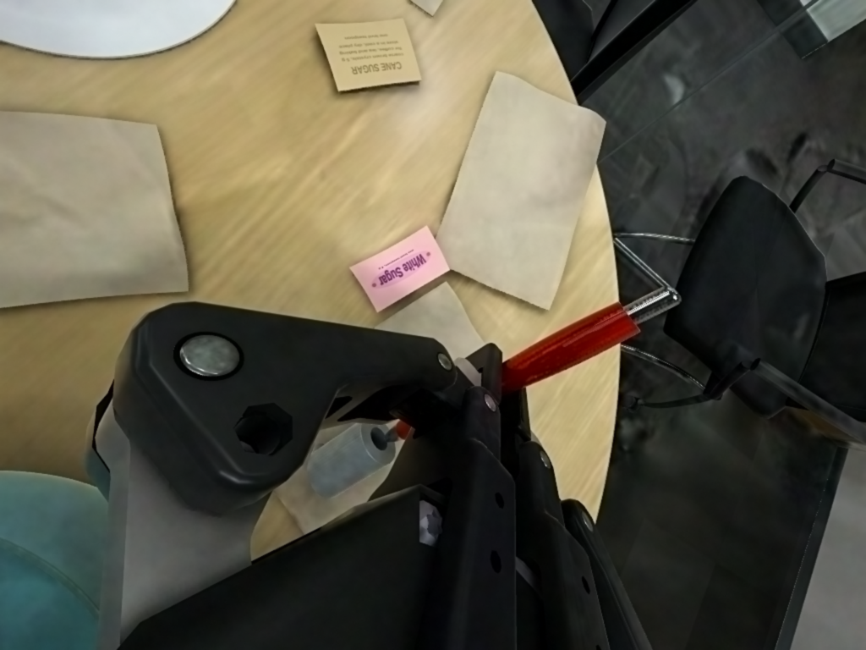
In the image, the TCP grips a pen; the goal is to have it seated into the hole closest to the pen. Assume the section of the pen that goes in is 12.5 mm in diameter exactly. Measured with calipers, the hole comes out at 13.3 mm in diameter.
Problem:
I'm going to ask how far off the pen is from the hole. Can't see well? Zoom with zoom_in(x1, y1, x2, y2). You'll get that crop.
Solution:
zoom_in(350, 390, 450, 490)
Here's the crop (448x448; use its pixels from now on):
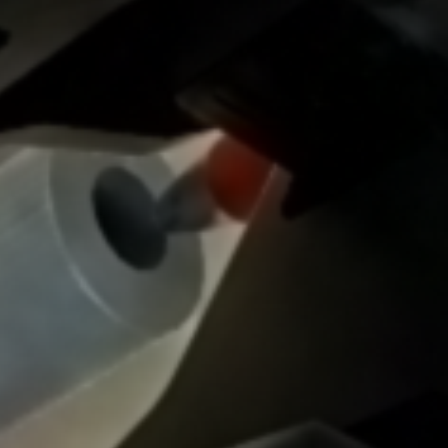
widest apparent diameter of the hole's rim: 111 px
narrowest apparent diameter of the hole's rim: 62 px

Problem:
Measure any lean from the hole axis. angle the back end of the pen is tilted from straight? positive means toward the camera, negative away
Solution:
+19°

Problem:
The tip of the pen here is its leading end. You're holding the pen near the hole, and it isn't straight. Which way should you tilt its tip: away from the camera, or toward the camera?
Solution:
toward
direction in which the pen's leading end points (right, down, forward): [-0.68, 0.51, 0.52]
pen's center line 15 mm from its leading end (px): (240, 177)
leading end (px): (164, 216)
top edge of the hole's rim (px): (104, 168)
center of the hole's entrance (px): (130, 217)
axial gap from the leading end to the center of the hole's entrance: 0.41 cm
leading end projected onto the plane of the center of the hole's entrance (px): (138, 232)
